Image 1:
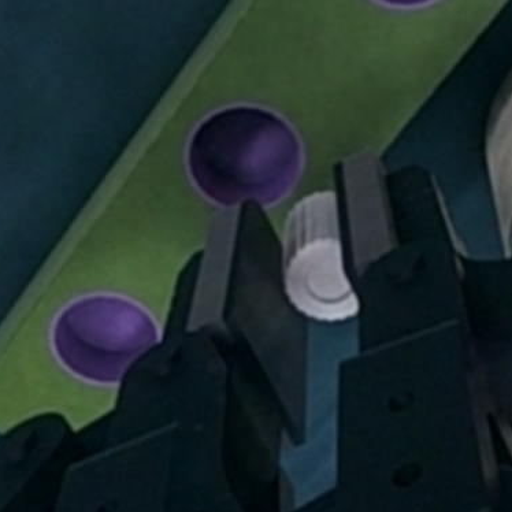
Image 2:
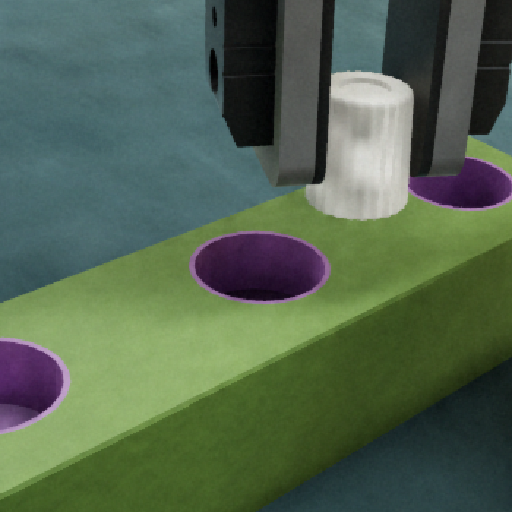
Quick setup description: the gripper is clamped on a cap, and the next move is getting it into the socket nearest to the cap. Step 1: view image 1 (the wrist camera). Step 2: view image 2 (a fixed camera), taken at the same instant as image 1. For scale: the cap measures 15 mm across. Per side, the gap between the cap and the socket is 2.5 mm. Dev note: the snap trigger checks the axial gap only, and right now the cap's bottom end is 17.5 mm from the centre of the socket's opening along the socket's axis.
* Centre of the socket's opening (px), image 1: (244,159)
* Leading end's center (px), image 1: (328,231)
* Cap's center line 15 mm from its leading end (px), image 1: (329,272)
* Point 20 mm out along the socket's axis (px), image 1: (240,210)
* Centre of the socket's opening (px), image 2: (260,265)
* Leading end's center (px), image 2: (356,199)
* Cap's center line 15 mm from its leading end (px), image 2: (363,105)
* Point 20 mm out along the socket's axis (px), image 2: (268,153)
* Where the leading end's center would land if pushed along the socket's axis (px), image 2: (346,297)
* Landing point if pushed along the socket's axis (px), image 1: (324,185)
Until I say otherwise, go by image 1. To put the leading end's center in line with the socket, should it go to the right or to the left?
Left
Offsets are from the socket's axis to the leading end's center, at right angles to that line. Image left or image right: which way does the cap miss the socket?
Image right
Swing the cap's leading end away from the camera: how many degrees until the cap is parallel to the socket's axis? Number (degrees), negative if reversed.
-4
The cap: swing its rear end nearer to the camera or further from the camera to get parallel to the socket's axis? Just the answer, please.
Further
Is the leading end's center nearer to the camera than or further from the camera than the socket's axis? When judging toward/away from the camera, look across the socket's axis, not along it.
Further
